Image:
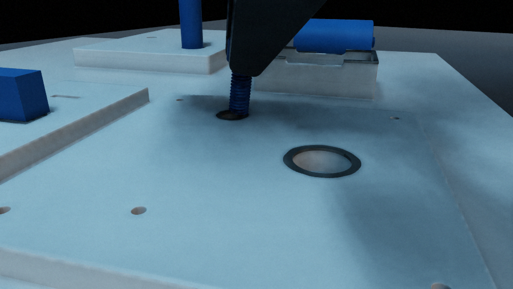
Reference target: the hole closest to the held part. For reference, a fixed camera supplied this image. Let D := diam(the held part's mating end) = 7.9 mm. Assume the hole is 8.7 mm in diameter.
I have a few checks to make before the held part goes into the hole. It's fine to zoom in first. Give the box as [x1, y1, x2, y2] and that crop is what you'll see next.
[190, 40, 290, 140]
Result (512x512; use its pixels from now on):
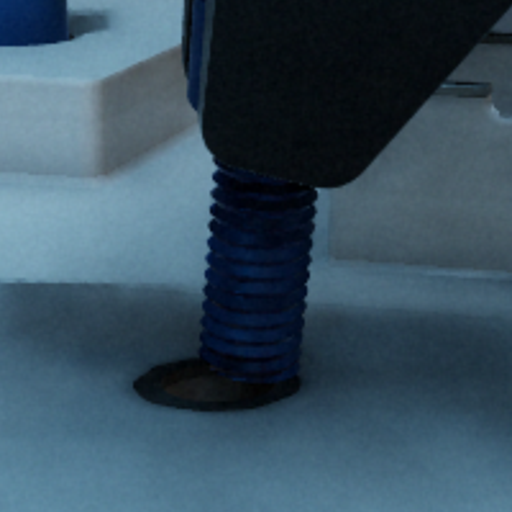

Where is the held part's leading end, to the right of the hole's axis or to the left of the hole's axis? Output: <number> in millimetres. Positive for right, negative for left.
2.4

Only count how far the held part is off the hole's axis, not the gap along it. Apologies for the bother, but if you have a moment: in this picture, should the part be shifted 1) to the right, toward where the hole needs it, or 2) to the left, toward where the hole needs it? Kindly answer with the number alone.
2

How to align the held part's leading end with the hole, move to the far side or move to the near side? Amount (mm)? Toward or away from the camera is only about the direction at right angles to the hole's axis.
2.3 mm to the near side

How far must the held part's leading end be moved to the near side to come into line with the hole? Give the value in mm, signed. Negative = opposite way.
2.3

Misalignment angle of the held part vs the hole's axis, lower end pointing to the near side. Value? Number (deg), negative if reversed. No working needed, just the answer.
-6
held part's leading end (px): (249, 362)
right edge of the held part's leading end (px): (300, 366)
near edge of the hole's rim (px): (218, 401)
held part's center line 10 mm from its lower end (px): (260, 240)
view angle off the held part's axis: 66°
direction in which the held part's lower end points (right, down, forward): [-0.11, 0.87, 0.48]

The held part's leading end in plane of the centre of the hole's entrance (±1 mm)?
yes
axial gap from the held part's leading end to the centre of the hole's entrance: 0.8 mm
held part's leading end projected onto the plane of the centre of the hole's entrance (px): (249, 373)
